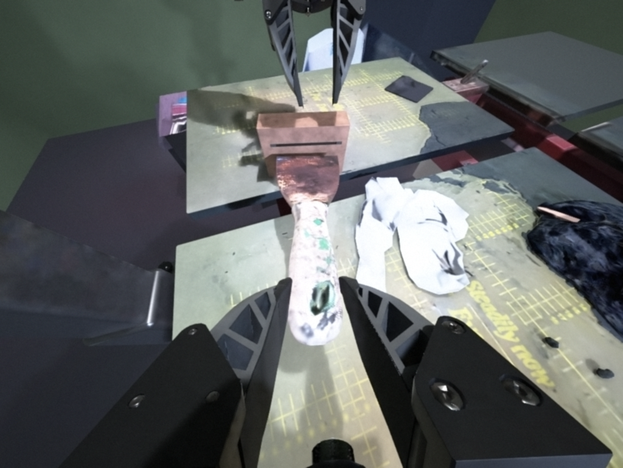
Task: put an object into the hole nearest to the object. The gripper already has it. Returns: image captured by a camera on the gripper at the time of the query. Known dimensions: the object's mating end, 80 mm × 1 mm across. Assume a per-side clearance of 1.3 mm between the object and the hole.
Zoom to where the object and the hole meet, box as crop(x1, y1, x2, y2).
crop(110, 60, 450, 400)
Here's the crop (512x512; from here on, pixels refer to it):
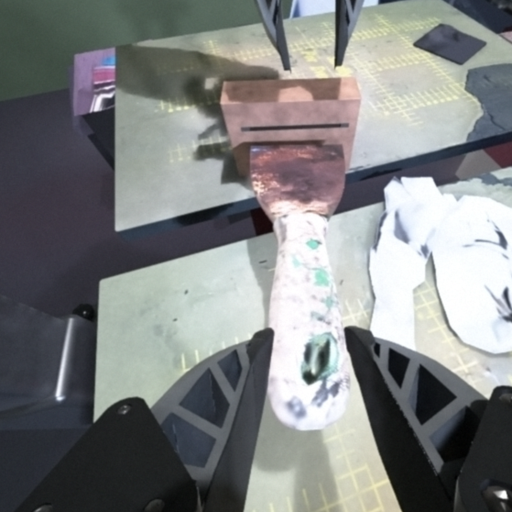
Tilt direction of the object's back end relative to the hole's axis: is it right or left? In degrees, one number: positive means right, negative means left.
0
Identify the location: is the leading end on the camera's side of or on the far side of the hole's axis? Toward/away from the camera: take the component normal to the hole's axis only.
Far side
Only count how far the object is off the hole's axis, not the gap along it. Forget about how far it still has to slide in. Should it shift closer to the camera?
Yes
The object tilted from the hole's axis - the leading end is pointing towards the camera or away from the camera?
Away
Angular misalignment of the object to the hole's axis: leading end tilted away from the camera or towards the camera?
Away
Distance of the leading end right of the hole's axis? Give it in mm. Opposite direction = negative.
0
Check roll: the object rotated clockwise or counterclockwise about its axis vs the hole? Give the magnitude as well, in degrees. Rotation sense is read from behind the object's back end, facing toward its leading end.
1° clockwise
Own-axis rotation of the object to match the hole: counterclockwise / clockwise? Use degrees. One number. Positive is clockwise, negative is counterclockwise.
-1
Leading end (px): (296, 145)
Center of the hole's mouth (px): (295, 127)
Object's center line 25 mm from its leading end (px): (297, 159)
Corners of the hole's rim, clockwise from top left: (249, 127), (341, 123), (340, 127), (249, 131)
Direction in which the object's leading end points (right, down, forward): [-0.04, -0.74, 0.67]
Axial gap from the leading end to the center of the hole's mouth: 21 mm
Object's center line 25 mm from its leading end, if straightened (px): (298, 165)
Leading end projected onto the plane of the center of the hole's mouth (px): (295, 130)
